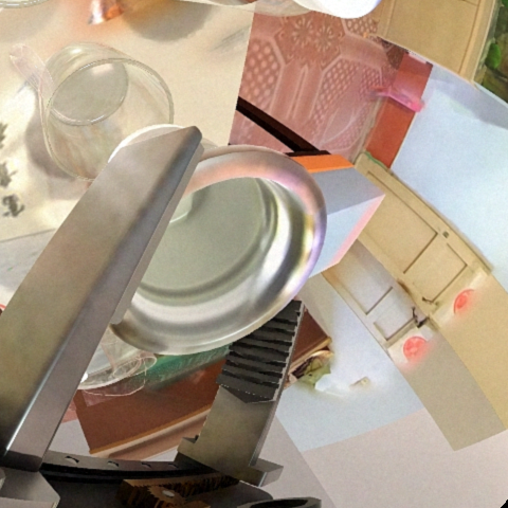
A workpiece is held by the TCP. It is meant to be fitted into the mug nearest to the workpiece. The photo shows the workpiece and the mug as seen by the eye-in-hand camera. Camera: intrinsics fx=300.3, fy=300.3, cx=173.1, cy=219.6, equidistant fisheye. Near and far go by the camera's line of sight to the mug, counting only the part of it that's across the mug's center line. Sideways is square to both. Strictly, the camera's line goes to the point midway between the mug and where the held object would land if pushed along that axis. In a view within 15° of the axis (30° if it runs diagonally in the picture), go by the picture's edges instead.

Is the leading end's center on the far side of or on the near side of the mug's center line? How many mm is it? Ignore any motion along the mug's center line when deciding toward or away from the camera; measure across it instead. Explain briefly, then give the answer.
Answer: Leading end at (160, 178), mug at (112, 125)
Gap along the axis ≈ 36.1 mm
Pushed straight in, it lands at (135, 144)
Its miss has a component of 28.7 px to the far side
Scale that way ≈ 1.52 px/mm
Offset = 28.7 / 1.52 = 18.9 mm
=> 18.9 mm to the far side
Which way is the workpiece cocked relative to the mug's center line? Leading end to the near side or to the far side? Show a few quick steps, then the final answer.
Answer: Leading end at (160, 178)
50 mm back along its center line: (199, 235)
If it were straight, that would be at (213, 252)
The difference has a component of 18.3 px to the near side
At about 1.48 px/mm, that's 18.3 / 1.48 = 12.4 mm
Its rear end leans asin(12.4 / 50) = 14° that way, so its leading end points to the far side
=> Far side
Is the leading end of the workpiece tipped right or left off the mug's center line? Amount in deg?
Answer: 1° right
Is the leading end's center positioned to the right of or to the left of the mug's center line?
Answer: Right
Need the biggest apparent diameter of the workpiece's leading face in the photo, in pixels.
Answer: 112
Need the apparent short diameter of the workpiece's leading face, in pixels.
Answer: 99
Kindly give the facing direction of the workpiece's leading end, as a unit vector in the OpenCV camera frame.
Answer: [-0.31, -0.50, 0.81]
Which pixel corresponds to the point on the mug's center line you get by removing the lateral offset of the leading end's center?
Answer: (134, 158)
